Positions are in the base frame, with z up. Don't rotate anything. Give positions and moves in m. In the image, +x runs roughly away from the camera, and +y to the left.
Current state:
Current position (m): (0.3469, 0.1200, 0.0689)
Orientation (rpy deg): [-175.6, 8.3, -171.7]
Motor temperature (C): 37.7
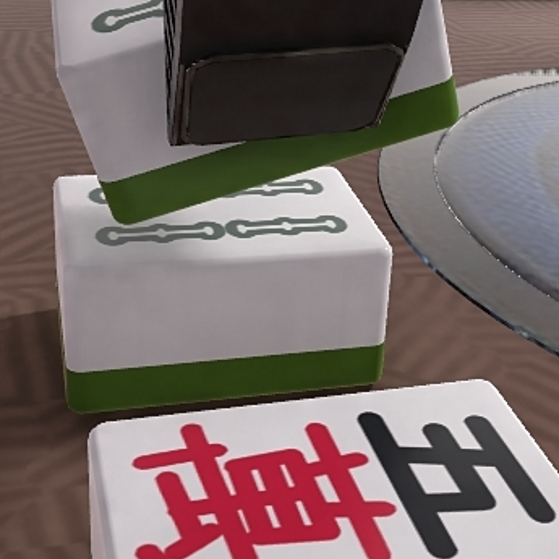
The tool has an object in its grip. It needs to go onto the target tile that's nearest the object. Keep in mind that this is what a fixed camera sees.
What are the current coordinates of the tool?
(0.3469, 0.1200, 0.0689)

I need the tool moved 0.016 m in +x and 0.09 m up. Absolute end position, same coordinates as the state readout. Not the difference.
(0.3629, 0.1200, 0.1589)
